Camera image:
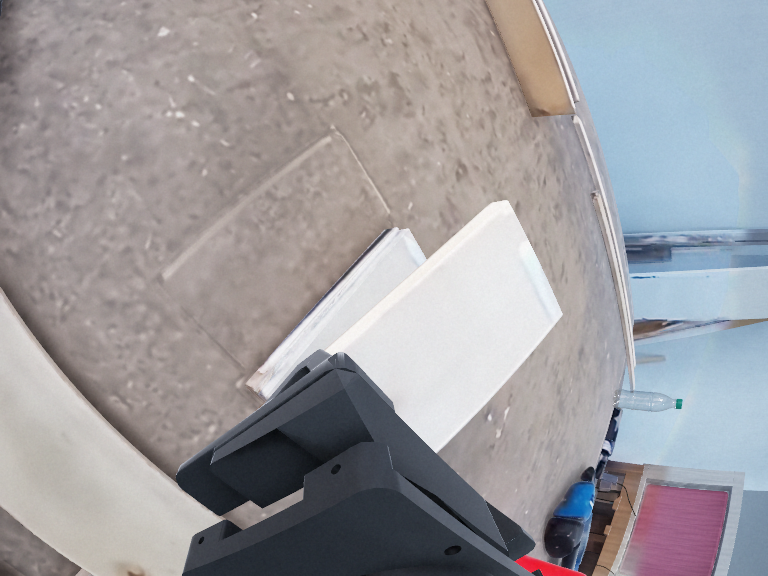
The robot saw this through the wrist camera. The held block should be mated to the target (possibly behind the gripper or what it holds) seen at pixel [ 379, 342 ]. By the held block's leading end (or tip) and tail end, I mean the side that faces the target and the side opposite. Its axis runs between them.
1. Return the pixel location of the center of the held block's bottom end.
[427, 355]
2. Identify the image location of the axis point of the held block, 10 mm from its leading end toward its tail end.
[437, 360]
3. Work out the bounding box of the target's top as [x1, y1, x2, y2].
[264, 226, 453, 469]
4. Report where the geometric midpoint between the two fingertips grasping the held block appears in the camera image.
[366, 414]
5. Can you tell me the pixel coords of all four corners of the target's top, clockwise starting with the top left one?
[409, 226], [453, 305], [345, 469], [264, 396]
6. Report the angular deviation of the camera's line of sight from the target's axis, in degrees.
44°
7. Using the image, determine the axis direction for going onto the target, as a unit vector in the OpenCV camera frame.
[-0.70, 0.03, 0.72]
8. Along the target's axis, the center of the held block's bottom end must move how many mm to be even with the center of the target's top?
59.1 mm
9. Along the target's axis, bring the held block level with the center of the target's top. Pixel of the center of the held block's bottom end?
[352, 345]
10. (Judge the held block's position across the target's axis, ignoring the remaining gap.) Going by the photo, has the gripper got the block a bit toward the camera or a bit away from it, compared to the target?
A bit toward the camera, 22.4 mm.
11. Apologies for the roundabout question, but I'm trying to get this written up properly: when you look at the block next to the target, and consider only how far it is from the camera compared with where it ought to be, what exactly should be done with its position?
Move it farther from the camera
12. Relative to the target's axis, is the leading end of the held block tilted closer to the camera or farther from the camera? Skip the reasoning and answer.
Farther
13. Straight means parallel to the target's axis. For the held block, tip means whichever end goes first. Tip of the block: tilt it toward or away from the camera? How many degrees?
Toward, 21°
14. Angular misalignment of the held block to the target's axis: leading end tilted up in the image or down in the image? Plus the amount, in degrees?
Up, 10°
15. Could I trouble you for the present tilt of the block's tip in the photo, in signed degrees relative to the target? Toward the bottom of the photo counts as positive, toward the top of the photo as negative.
-10°
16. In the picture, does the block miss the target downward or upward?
It misses downward in the picture.
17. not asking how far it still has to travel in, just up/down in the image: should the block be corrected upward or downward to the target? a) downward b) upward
b
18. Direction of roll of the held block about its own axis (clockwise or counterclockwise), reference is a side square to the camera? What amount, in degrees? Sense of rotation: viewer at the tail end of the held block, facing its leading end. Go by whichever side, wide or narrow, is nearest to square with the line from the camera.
Clockwise, 22°
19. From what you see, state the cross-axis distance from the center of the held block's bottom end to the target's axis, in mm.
22.8 mm
